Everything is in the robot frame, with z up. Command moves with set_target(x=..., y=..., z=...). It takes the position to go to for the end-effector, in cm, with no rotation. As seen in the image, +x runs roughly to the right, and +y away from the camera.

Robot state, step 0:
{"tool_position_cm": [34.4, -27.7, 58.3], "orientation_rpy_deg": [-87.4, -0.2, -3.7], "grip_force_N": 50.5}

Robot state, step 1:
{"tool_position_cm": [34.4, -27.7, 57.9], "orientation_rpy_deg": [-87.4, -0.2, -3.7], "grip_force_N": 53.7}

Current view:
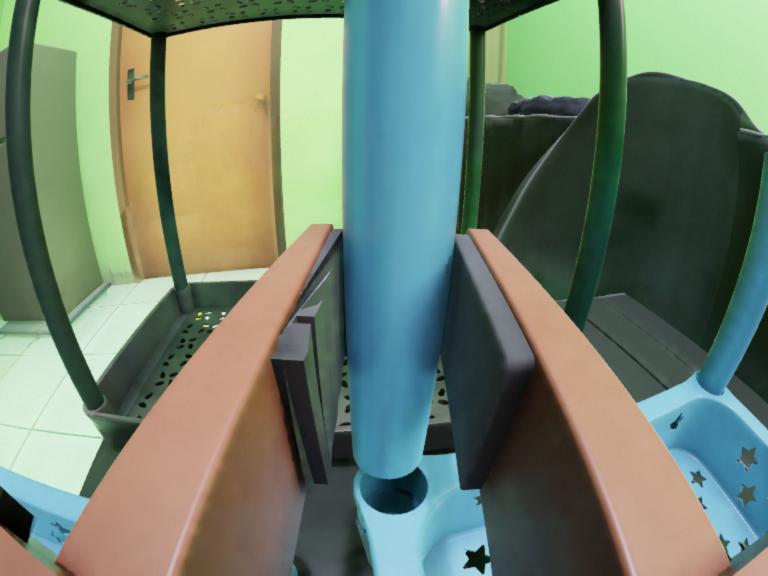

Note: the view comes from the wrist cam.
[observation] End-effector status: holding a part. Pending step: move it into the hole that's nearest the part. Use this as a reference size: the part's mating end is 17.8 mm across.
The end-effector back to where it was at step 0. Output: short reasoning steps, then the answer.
Now at [34.4, -27.7, 57.9]
Move by [0.0, 0.0, 0.4]
x: 34.4 + 0.0 = 34.4
y: -27.7 + 0.0 = -27.7
z: 57.9 + 0.4 = 58.3
Answer: set_target(x=34.4, y=-27.7, z=58.3)
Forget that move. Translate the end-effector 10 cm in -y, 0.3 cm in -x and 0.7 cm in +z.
set_target(x=34.1, y=-37.7, z=58.6)
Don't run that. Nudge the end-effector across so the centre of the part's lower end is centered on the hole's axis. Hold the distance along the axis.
set_target(x=34.6, y=-27.8, z=57.9)
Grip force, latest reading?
53.7 N
